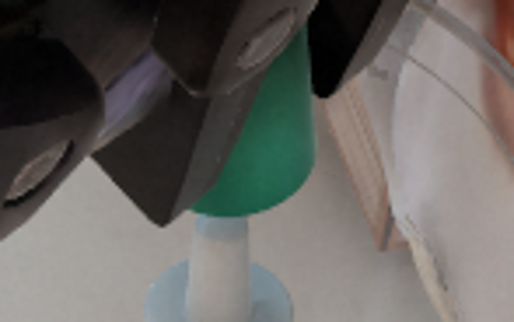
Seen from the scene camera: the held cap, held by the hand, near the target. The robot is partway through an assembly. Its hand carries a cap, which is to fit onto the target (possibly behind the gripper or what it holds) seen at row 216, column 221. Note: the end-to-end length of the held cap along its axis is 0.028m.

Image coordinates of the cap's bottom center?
x=237, y=158
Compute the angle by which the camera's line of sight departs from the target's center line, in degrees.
44
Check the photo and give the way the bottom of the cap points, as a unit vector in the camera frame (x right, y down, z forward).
[0.09, 0.58, 0.81]
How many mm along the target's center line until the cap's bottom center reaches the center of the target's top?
9.3 mm
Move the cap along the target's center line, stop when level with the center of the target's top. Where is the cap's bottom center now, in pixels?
x=234, y=221
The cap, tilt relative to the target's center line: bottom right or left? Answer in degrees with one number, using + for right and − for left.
11
